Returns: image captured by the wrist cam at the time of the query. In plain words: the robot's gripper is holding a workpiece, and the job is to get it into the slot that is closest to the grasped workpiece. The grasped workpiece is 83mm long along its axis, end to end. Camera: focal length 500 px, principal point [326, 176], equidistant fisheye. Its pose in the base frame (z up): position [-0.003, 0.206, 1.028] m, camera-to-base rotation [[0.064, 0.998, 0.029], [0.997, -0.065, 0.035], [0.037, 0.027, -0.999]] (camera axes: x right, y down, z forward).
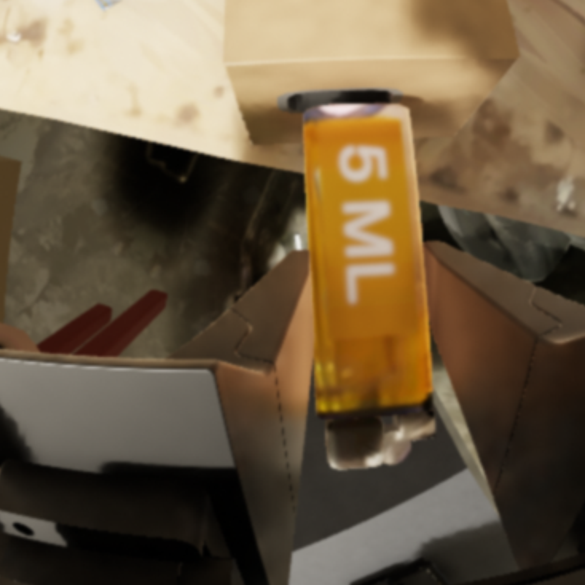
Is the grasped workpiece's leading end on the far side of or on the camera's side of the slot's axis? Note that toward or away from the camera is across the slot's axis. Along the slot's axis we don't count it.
camera's side
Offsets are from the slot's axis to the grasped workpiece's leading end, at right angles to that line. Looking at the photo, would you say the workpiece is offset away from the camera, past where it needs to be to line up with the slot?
No
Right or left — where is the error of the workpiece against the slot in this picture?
Right
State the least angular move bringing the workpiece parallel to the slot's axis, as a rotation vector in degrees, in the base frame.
[0, 2, 1]
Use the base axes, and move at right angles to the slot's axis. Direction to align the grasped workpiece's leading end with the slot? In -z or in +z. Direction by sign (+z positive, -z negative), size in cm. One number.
-0.61
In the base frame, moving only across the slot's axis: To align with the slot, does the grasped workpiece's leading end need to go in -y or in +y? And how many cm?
0.32 cm -y
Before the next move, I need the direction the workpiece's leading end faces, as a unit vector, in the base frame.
[-0.95, 0.02, -0.30]
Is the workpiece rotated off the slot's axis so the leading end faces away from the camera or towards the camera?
away
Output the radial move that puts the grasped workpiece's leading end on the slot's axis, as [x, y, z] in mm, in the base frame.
[1.7, -3.2, -6.1]
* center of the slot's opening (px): [340, 100]
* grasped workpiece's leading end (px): [355, 111]
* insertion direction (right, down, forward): [-0.06, -0.97, 0.24]
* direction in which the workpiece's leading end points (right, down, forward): [-0.05, -0.96, 0.27]
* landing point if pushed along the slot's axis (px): [353, 90]
